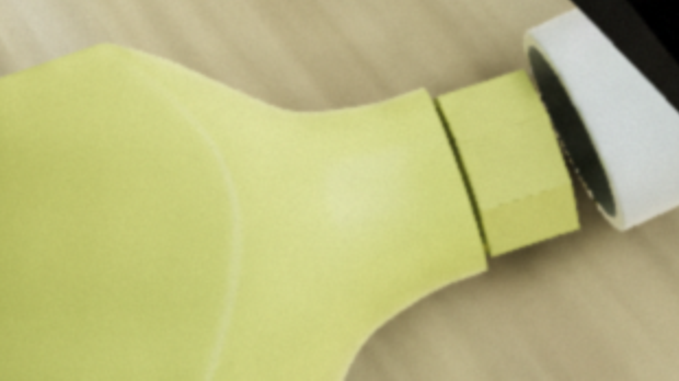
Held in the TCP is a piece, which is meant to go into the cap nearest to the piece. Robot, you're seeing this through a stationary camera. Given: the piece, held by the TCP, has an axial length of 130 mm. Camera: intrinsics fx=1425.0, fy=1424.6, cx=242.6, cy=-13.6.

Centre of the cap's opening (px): [571, 130]
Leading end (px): [547, 147]
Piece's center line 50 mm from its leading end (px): [167, 276]
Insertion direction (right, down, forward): [0.90, -0.43, -0.01]
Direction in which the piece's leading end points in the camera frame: [0.95, -0.32, -0.02]
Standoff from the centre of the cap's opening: 3.4 mm
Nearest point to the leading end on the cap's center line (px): [547, 142]
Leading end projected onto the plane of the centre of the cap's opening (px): [571, 136]
